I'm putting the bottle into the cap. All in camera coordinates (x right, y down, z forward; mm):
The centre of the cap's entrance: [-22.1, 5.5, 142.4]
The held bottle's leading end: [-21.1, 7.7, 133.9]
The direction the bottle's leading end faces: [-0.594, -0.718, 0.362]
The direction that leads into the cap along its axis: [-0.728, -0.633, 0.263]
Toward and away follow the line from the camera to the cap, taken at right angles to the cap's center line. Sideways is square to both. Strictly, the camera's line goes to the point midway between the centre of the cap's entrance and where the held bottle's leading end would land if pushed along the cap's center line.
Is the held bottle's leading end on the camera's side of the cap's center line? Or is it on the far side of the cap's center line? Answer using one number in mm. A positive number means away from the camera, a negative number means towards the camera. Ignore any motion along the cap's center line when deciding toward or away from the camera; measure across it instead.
-7.3

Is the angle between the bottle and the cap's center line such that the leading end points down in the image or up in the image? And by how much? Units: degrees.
up, 10°

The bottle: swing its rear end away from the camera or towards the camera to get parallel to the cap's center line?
away
